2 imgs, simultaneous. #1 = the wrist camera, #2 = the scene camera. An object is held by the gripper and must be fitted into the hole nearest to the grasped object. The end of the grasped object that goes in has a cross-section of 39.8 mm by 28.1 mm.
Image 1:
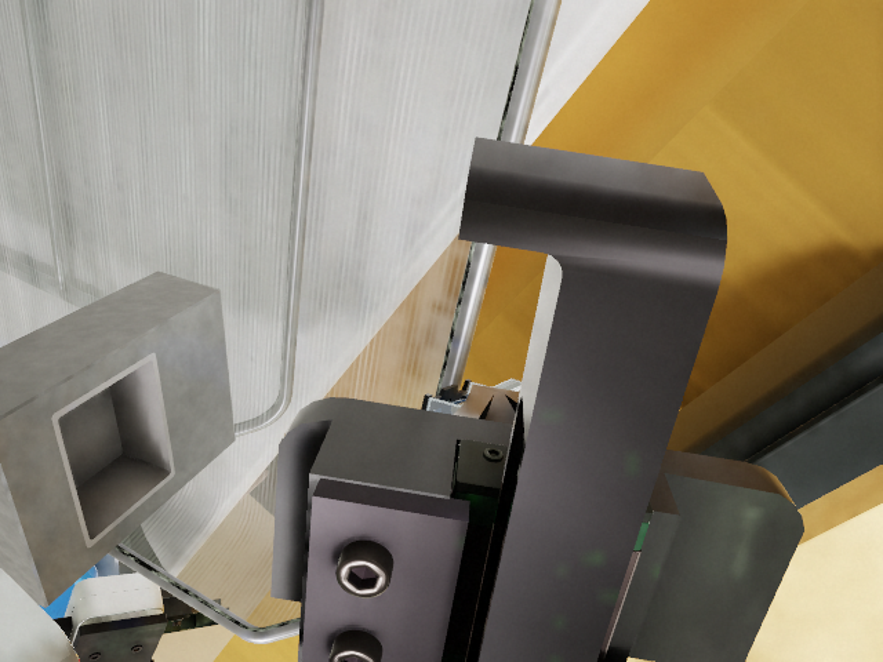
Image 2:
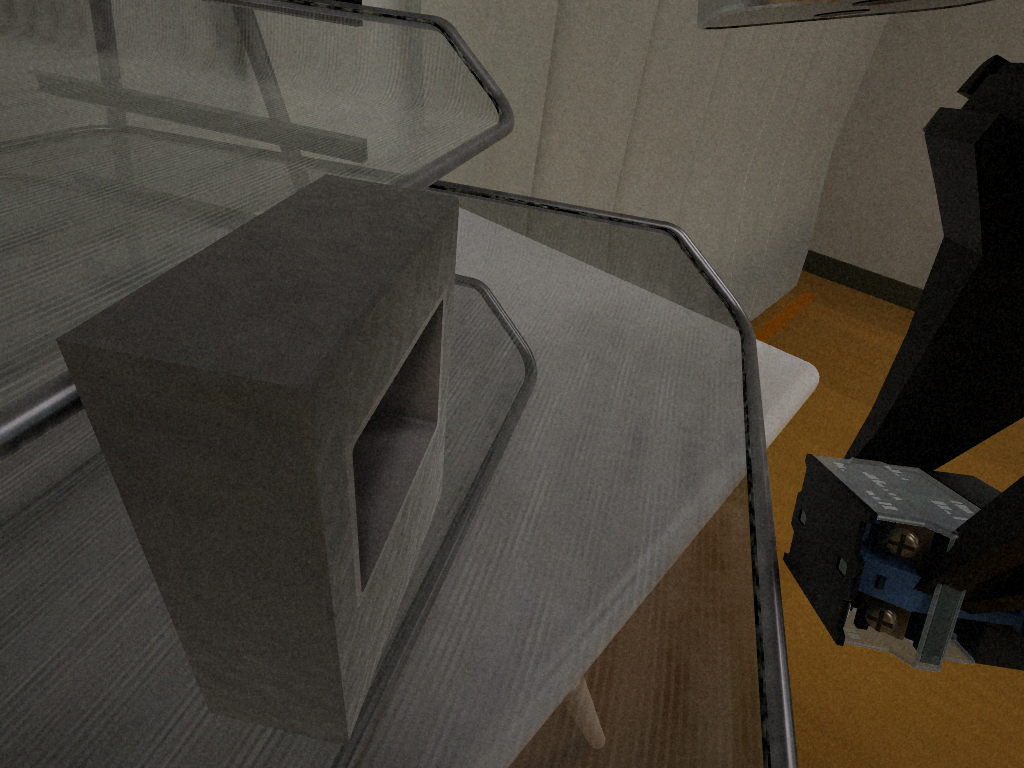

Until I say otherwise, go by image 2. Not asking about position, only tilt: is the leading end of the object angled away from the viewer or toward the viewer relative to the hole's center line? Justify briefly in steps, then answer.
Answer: If it were straight, the object would be seen about 116° from end-on
It's seen about 113° from end-on
Its tail end leans 116 - 113 = 3° toward the viewer, so its leading end points away from the viewer
=> away
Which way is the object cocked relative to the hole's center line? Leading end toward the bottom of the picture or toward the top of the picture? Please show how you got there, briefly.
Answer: Leading end at (820, 539)
10 mm back along its center line: (869, 546)
If it were straight, that would be at (868, 549)
The difference has a component of 3.4 px toward the top of the picture
At about 4.78 px/mm, that's 3.4 / 4.78 = 0.7 mm
Its tail end leans asin(0.7 / 10) = 4° that way, so its leading end points toward the bottom of the picture
=> down
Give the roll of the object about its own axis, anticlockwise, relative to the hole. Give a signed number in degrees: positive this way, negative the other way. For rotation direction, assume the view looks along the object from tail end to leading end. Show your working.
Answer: Across its leading end, its midline runs from (806, 597) to (834, 479)
Matched to the hole, that would run from (799, 580) to (844, 493)
So it's rolled about 21° clockwise
=> -21
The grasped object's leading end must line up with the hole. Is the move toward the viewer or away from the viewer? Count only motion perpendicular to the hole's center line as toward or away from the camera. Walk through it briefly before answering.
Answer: Image 2: leading end at (820, 539), hole at (406, 433)
Image 1: leading end at (434, 443), hole at (121, 449)
Let g be the gap along the axis, d the offset away from image 2's camera, and s the offset downward in image 2
s ≈ 3.8 mm
In image 2 it looks 90.3 mm out along the axis: 0.97 g + 0.23 d = 90.3
In image 1 it looks -30.3 mm across the axis (down is positive): -0.99 d - 0.14 s = -30.3
Solving: g = 86.0 mm, d = 30.1 mm
=> toward
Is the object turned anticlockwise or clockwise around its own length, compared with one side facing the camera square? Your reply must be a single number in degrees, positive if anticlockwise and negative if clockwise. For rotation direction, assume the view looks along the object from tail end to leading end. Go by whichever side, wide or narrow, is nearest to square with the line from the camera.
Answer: +25
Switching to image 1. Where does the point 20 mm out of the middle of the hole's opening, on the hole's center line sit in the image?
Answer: (177, 472)
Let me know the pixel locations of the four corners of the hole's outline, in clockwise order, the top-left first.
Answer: (57, 418), (152, 359), (171, 472), (90, 541)
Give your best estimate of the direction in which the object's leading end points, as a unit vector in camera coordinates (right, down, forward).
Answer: [-0.89, -0.28, 0.37]
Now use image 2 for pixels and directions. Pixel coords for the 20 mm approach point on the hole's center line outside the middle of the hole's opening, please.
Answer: (518, 456)
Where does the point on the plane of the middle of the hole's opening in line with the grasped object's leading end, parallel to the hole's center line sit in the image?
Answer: (432, 459)
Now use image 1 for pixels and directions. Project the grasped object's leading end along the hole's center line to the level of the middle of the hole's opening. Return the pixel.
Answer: (173, 354)
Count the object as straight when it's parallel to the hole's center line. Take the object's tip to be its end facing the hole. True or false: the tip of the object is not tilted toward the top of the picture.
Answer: False
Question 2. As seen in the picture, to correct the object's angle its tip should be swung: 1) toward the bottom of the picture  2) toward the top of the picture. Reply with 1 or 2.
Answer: 1
